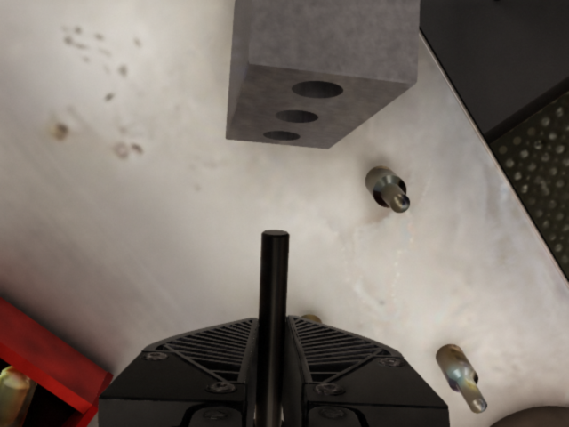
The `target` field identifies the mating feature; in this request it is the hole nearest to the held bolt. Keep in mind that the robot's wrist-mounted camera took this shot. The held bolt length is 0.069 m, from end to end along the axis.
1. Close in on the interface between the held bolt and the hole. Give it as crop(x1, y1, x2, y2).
crop(120, 60, 400, 340)
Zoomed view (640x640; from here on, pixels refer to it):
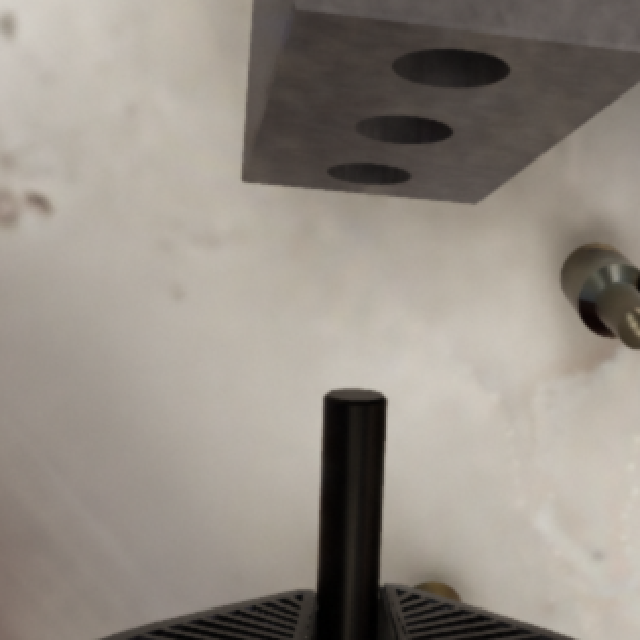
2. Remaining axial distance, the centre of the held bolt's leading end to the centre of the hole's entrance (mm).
34 mm
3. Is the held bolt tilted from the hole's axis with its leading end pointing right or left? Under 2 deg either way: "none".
none
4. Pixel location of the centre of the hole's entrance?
(403, 130)
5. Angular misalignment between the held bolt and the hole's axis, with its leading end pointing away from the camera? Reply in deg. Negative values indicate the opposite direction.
-15
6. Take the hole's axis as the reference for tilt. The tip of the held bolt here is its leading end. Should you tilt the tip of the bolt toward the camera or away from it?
away
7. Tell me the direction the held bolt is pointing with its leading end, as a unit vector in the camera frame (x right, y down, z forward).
[0.04, -0.99, -0.17]
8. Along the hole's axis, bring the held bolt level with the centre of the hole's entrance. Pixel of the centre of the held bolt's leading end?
(370, 129)
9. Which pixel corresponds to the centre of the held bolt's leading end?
(355, 394)
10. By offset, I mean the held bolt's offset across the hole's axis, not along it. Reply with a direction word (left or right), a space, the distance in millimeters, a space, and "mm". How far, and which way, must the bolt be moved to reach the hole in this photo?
right 4 mm
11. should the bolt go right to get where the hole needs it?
yes
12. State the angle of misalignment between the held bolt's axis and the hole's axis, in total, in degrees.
15
